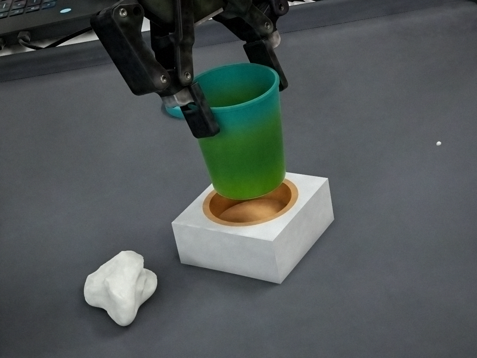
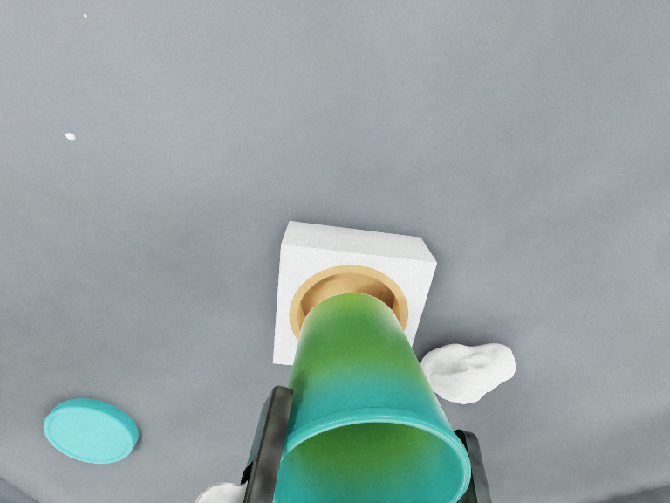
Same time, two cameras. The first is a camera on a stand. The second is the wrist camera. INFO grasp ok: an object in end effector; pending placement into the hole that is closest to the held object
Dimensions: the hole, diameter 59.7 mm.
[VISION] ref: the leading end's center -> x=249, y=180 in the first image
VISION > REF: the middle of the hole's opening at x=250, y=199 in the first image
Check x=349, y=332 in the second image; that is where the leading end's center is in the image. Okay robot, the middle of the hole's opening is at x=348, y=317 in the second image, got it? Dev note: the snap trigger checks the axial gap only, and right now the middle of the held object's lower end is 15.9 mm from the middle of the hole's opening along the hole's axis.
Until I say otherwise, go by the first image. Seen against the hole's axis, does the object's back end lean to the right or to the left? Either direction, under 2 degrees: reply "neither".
neither

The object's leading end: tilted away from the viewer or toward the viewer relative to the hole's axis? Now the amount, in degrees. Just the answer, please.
1 degree away

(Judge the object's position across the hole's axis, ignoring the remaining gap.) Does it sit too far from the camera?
No.

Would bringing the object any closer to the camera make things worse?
Yes
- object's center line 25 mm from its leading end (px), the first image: x=243, y=150
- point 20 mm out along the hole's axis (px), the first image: x=245, y=175
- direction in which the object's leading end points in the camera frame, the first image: [0.18, 0.84, 0.51]
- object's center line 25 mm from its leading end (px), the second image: x=353, y=367
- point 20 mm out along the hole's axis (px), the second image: x=350, y=341
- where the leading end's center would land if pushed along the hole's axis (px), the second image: x=348, y=314
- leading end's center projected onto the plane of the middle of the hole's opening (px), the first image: x=253, y=199
